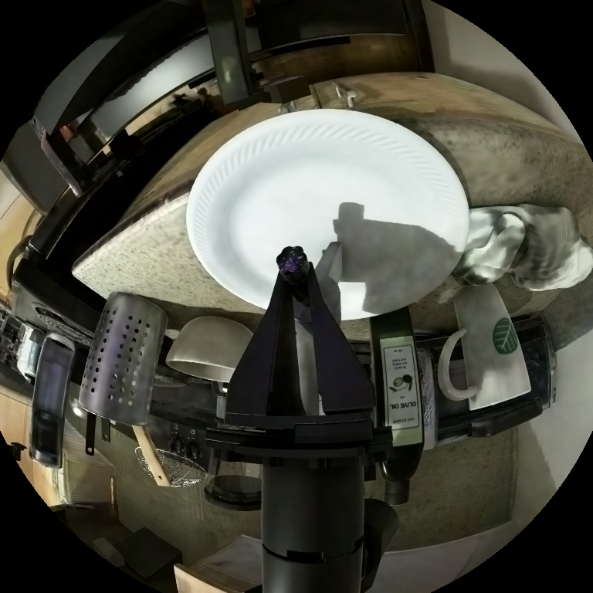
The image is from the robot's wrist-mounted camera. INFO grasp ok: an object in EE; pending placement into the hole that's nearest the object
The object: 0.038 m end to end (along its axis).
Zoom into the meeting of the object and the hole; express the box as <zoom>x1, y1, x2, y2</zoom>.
<zoom>260, 210, 380, 330</zoom>
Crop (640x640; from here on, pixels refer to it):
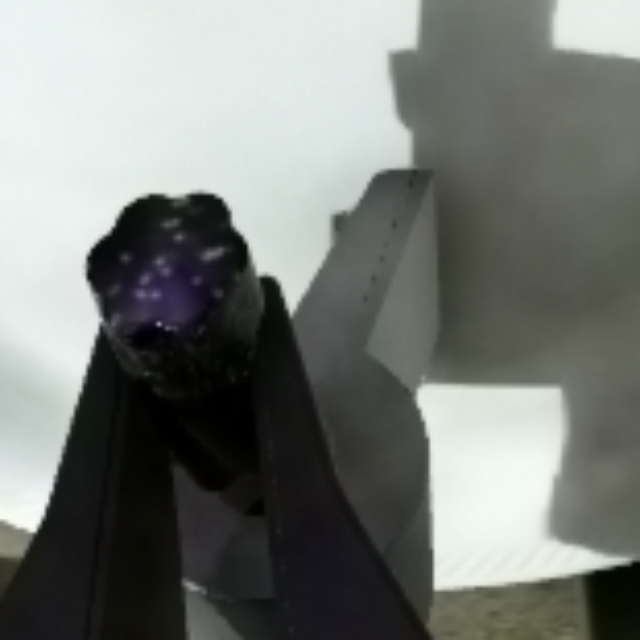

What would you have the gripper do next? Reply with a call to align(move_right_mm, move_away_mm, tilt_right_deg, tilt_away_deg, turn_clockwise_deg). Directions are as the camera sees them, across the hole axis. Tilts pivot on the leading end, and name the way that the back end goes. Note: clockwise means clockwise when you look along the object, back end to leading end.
align(4.2, 1.8, 1, 8, 0)
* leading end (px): (227, 430)
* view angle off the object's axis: 26°
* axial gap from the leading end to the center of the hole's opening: 11 mm
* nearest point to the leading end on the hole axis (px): (258, 408)
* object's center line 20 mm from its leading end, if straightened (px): (196, 329)
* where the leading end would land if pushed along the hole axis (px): (242, 477)
